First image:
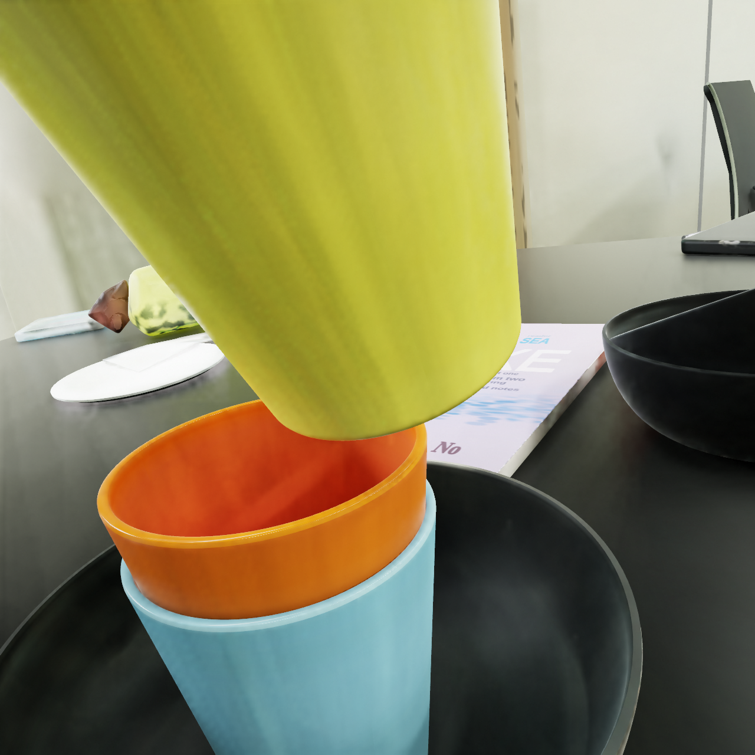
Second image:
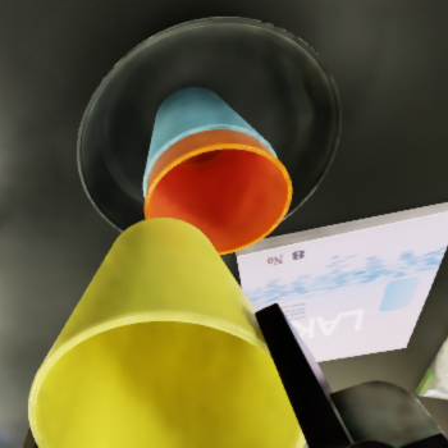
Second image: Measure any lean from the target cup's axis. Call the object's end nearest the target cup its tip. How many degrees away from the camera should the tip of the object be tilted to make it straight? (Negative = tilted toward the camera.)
-19°
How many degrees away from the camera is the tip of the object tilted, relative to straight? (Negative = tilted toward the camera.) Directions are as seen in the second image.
19°
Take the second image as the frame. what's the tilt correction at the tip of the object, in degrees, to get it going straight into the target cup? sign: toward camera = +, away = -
+19°
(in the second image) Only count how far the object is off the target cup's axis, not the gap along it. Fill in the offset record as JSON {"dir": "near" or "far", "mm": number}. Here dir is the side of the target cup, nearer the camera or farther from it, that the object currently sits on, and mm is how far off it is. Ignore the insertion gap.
{"dir": "far", "mm": 11}
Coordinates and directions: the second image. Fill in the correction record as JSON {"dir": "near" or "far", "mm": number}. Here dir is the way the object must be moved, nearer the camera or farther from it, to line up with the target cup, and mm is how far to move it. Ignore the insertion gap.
{"dir": "near", "mm": 11}
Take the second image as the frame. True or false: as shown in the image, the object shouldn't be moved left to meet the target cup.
True
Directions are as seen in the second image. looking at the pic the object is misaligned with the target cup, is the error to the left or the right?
to the left
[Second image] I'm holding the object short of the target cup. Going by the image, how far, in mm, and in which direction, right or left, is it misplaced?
34 mm, left
